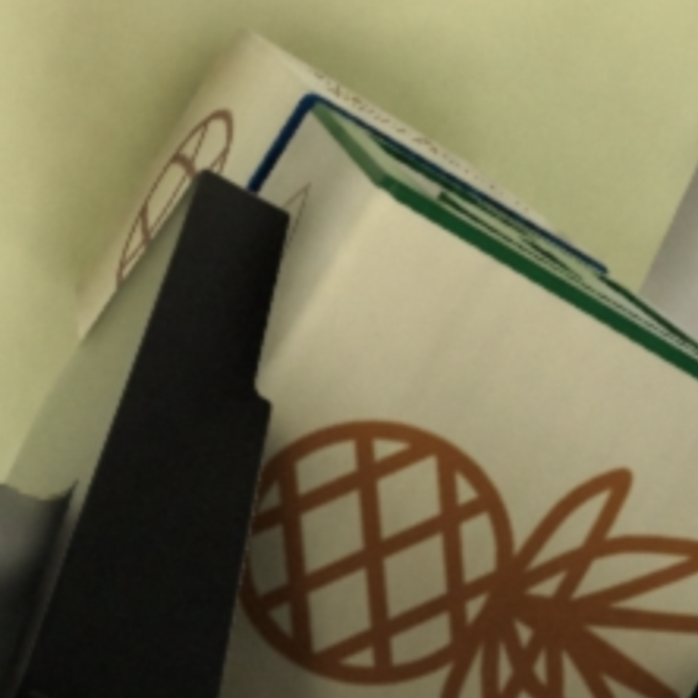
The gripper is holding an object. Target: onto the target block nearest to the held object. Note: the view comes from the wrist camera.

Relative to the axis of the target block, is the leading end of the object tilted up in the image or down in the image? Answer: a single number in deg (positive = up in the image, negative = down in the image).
-6
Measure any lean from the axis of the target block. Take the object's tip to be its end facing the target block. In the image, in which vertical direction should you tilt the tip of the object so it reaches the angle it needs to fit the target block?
Up
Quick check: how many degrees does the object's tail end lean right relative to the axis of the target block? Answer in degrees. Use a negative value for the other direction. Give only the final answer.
-6
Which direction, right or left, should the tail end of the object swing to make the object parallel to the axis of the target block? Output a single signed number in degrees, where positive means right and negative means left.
6
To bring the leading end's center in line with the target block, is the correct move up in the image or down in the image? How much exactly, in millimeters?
1 mm up
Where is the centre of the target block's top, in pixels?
[366, 350]
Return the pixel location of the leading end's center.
[379, 374]
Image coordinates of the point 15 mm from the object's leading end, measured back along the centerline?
[420, 457]
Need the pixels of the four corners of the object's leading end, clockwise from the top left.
[314, 98], [645, 298], [440, 634], [95, 454]
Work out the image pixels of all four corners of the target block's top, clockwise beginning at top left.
[309, 87], [616, 268], [417, 587], [90, 441]
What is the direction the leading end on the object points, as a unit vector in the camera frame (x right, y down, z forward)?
[-0.16, -0.09, 0.98]
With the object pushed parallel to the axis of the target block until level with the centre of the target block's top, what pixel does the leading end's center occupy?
[368, 356]
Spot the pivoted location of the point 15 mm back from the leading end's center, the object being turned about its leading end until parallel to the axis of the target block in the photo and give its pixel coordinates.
[447, 477]
